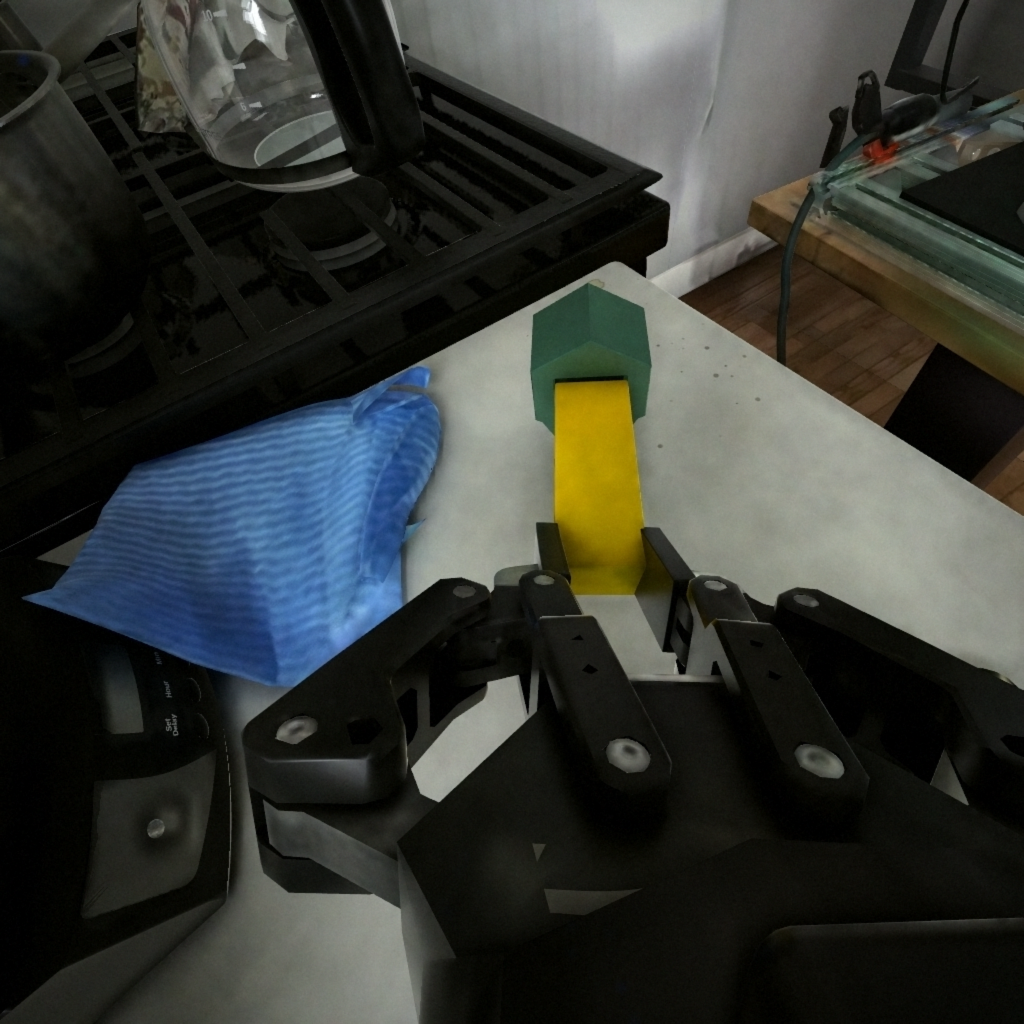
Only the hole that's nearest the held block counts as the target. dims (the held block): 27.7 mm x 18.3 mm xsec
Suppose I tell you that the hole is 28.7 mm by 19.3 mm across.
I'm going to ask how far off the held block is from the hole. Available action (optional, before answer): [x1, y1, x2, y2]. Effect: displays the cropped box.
[420, 320, 720, 620]
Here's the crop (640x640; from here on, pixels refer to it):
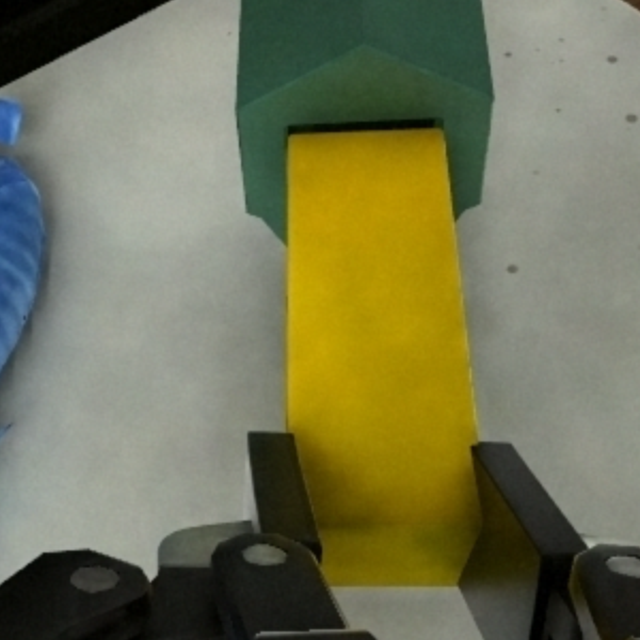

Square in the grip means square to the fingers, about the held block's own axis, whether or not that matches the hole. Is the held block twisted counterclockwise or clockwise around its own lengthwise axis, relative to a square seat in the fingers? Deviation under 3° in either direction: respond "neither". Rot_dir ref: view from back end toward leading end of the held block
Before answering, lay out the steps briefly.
Across its leading end, its midline runs from [289, 170] to [440, 164]
Square in the fingers, that would run from [289, 162] to [438, 172]
So it's rolled about 8° counterclockwise
Answer: counterclockwise

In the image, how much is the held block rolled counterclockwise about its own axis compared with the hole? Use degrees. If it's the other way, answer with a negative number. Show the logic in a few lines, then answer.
Across its leading end, its midline runs from [289, 170] to [440, 164]
Matched to the hole, that would run from [289, 171] to [440, 163]
So it's rolled about 1° clockwise
Answer: -1

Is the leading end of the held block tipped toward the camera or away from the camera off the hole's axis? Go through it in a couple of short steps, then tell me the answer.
Leading end at [364, 167]
50 mm back along its center line: [374, 378]
If it were straight, that would be at [372, 387]
The difference has a component of 8.3 px toward the camera
At about 3.59 px/mm, that's 8.3 / 3.59 = 2.3 mm
Its back end leans asin(2.3 / 50) = 3° that way, so its leading end points away from the camera
Answer: away

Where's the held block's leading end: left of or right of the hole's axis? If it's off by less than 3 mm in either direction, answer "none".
none

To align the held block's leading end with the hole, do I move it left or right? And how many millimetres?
left, 0.2 mm

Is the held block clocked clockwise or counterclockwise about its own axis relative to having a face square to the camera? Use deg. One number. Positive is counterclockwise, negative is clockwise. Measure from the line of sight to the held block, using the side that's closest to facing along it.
-3

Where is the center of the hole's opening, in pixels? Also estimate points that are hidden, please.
[362, 160]

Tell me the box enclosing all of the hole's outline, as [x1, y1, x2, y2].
[283, 117, 444, 200]

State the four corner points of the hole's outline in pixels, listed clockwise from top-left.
[283, 125], [444, 117], [437, 194], [288, 200]

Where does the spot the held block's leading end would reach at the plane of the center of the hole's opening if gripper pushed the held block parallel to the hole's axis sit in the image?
[364, 159]
